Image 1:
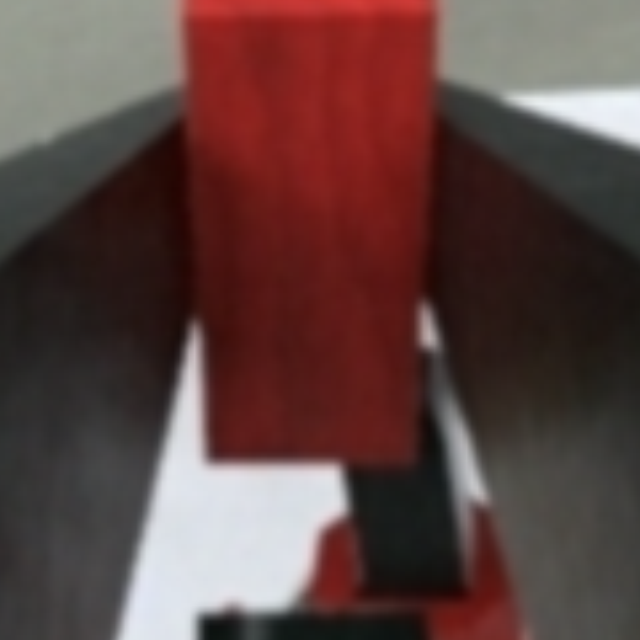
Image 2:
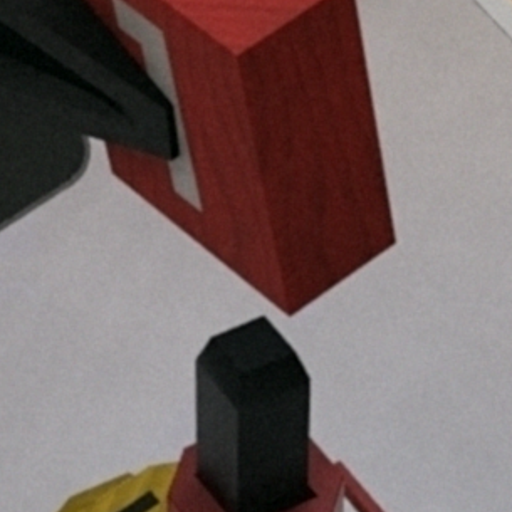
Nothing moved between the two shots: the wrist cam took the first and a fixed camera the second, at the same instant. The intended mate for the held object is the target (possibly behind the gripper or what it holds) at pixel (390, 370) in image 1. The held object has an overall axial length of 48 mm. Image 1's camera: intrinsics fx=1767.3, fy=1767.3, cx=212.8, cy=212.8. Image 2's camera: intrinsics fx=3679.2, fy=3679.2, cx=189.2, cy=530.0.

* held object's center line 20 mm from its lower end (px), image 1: (306, 157)
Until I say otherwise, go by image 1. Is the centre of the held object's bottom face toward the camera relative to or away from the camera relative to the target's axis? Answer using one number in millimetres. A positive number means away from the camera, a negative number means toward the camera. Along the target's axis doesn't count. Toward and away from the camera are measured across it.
-8.5
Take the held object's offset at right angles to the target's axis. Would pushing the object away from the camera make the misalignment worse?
No
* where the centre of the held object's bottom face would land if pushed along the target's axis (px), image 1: (328, 433)
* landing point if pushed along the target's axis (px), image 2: (251, 287)
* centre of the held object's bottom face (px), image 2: (252, 208)
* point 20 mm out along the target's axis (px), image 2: (253, 238)
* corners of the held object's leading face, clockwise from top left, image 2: (110, 174), (216, 103), (398, 243), (290, 319)
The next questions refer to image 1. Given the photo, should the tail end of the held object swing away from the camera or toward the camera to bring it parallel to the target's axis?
away
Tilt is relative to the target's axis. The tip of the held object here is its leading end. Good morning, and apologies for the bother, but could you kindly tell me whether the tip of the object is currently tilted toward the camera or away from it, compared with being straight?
Away
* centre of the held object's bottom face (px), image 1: (306, 320)
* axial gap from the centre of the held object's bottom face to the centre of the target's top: 15.1 mm
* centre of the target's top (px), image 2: (252, 344)
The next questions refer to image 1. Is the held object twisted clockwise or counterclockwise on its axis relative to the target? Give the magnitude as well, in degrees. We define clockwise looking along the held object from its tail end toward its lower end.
12.5 deg counterclockwise
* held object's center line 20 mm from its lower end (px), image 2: (230, 103)
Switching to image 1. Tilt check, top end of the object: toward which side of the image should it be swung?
Left
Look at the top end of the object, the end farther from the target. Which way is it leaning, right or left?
Right
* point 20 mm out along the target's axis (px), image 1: (366, 219)
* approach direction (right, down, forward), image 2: [0.01, 0.67, 0.74]
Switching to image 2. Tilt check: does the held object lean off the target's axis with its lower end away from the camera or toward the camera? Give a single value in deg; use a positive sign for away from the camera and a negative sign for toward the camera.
2.6
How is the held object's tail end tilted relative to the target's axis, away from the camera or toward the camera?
toward
